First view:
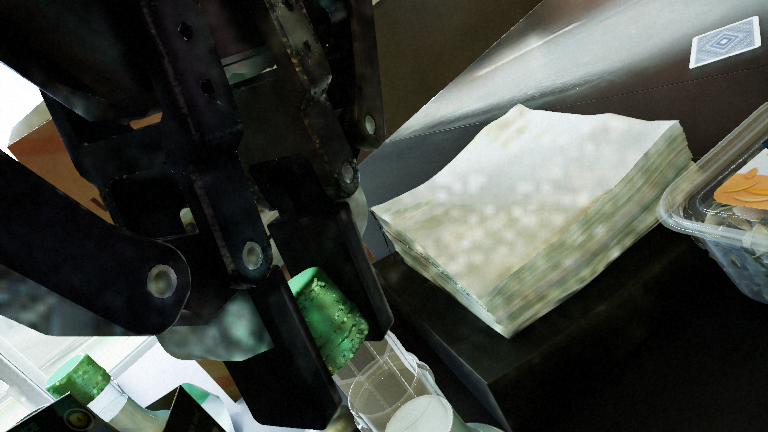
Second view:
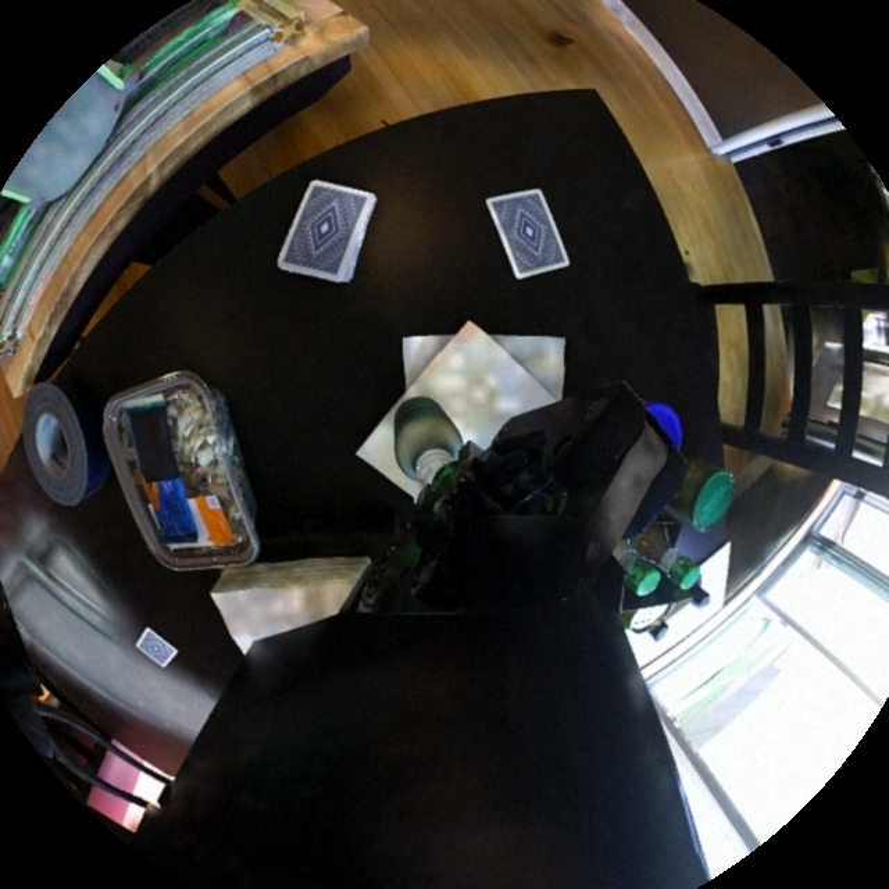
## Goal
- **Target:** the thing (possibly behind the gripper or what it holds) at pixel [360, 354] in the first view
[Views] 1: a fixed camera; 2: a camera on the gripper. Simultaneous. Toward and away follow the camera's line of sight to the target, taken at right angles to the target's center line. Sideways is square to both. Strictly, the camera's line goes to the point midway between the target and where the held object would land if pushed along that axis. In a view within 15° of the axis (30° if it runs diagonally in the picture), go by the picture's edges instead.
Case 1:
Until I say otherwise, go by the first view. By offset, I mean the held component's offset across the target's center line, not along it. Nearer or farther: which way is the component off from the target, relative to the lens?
Nearer
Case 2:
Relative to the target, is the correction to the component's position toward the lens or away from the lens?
Away from the lens
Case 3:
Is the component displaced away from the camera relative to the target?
No
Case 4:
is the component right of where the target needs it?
no
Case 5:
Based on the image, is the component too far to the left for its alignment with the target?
Yes
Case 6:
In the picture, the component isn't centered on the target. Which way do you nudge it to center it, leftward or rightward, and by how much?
Rightward, 6.5 mm
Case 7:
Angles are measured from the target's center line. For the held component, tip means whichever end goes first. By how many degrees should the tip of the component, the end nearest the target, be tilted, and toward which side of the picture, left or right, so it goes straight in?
2.8° to the left
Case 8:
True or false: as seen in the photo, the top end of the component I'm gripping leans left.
True
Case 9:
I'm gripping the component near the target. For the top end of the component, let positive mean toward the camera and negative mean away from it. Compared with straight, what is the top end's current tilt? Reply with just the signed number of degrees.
-12.9
